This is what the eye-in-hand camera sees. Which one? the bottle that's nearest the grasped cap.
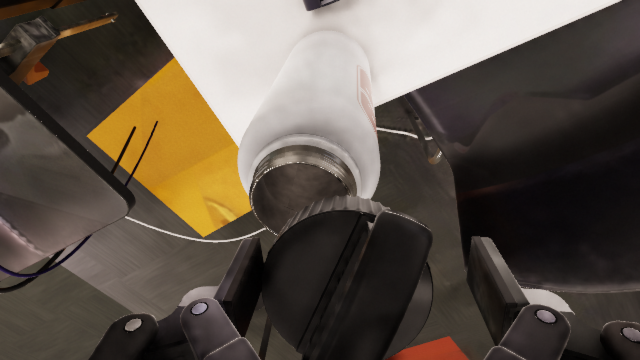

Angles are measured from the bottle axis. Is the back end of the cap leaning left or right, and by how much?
Left, 3°

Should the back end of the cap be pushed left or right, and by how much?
Right, 3°

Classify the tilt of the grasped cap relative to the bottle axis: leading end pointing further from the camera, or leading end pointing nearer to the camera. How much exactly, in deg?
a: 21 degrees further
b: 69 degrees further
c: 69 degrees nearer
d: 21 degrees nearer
a

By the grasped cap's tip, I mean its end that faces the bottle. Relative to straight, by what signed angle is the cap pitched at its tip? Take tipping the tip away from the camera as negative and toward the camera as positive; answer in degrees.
-21°

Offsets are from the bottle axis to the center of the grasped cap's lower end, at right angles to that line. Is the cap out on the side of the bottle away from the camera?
Yes

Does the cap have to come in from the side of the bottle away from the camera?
Yes

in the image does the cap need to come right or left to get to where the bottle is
left

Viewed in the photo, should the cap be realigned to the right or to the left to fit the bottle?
Left

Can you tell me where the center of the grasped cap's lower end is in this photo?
(346, 265)

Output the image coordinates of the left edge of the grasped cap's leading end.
(273, 255)

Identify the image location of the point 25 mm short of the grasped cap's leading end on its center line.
(344, 294)

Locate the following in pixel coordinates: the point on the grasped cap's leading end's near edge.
(357, 195)

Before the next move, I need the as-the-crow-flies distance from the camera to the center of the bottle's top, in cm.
19.4 cm

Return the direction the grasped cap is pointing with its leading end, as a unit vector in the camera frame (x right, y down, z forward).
[0.10, -0.21, 0.97]

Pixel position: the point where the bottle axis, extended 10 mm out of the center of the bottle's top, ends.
(298, 217)

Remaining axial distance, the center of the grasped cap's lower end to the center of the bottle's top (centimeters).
3.81 cm

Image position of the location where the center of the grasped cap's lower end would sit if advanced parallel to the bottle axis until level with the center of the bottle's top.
(347, 213)

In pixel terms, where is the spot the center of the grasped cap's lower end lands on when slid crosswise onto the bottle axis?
(291, 257)

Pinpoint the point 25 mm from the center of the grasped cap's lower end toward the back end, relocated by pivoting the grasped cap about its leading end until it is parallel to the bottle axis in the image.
(345, 313)
